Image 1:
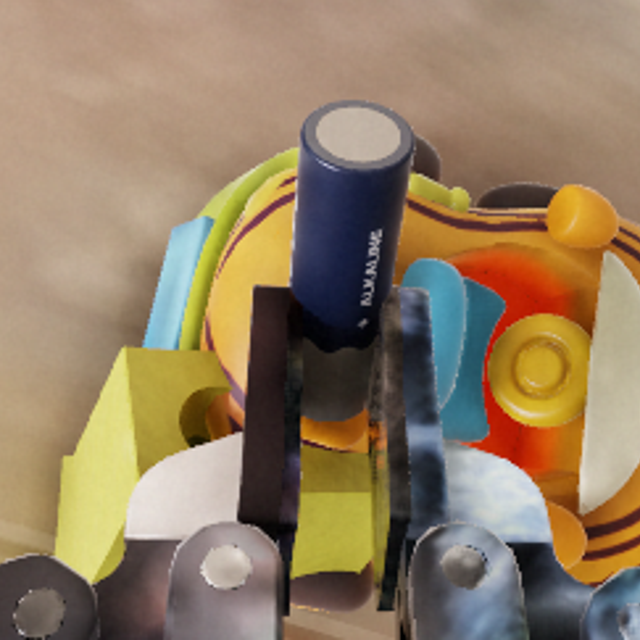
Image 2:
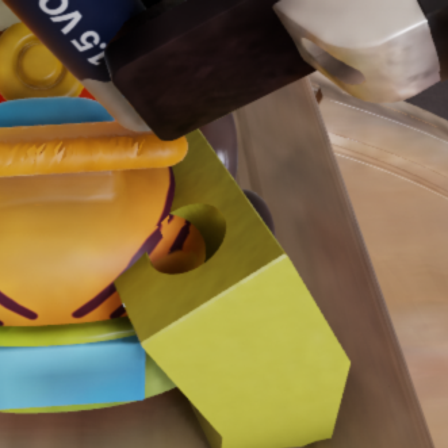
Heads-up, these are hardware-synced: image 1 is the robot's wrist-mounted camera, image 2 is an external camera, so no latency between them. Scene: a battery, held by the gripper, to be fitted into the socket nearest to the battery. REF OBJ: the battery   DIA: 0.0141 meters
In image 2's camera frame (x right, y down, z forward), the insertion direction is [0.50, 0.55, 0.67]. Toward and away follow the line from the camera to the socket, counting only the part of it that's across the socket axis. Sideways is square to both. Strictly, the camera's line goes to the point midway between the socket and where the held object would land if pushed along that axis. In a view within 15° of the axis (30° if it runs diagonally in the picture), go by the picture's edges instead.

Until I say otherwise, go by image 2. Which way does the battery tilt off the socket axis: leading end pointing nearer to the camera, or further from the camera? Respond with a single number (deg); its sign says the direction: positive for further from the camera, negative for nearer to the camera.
17
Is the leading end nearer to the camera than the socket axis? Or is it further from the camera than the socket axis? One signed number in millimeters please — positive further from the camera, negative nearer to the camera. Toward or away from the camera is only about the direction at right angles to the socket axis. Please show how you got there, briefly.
Image 2: leading end at (154, 96), socket at (185, 238)
Image 1: leading end at (327, 390), socket at (224, 425)
Let g be the gap along the axis, d the offset away from image 2's camera, and s the offset to the right in image 2
s ≈ 8.8 mm
In image 2 it looks 21.6 mm out along the axis: 0.72 g + 0.69 d - 0.03 s = 21.6
In image 1 it looks 10.8 mm across the axis (right is positive): 0.81 d + 0.58 s = 10.8
Solving: g = 23.6 mm, d = 7.0 mm
=> 7.0
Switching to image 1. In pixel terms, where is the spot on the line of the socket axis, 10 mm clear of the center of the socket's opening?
(244, 391)
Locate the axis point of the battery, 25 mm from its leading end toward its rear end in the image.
(341, 276)
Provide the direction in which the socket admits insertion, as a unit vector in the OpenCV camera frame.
[-0.40, 0.69, 0.61]
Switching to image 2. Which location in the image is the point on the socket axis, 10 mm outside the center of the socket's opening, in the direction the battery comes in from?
(160, 203)
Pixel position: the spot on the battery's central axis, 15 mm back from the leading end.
(113, 47)
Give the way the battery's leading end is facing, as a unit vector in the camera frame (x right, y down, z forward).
[0.47, 0.29, 0.83]
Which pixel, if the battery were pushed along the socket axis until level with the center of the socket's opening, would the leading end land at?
(212, 188)
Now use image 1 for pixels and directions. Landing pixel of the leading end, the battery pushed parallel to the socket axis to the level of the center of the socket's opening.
(273, 471)
